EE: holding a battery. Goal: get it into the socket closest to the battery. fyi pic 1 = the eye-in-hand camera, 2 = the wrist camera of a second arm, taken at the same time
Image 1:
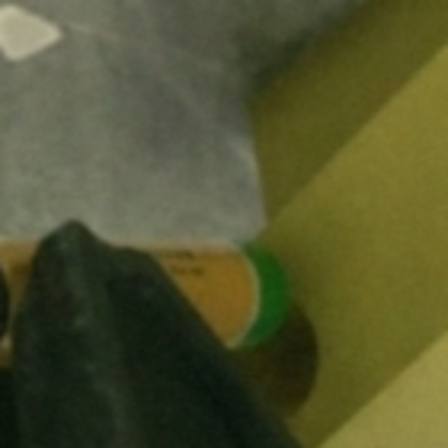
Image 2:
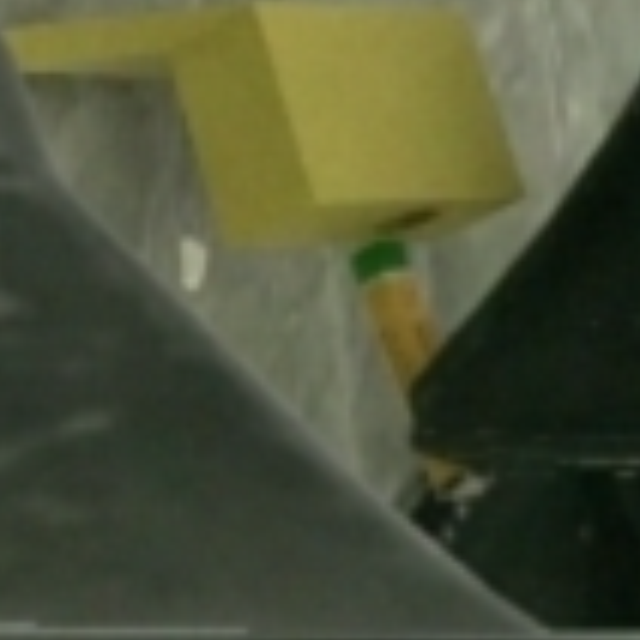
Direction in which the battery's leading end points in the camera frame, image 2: [-0.28, -0.77, 0.57]

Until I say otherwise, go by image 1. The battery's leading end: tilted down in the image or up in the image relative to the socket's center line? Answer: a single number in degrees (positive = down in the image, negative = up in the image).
-4

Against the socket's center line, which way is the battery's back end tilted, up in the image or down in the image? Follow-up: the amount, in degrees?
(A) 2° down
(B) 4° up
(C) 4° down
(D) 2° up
C
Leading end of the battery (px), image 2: [373, 246]
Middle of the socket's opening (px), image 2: [404, 222]
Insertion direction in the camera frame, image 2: [-0.25, -0.86, 0.44]
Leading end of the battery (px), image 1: [251, 292]

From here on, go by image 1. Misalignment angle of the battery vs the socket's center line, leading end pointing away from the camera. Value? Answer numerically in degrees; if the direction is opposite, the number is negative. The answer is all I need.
9
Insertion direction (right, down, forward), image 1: [0.64, 0.14, 0.76]
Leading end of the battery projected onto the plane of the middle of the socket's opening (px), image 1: [267, 293]
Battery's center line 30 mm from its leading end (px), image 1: [61, 300]
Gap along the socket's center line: 2.4 mm
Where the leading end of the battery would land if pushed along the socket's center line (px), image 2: [369, 233]
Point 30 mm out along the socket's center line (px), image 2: [459, 394]
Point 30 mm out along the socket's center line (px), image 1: [39, 351]
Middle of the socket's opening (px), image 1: [264, 358]

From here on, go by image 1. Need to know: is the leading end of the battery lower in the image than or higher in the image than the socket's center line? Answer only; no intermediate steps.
Higher

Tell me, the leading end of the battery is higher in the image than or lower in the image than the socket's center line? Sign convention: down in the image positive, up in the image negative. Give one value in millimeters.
-6.3

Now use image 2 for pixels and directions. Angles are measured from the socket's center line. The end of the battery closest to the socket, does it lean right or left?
It leans left.

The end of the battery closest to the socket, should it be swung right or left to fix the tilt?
It should be swung right.
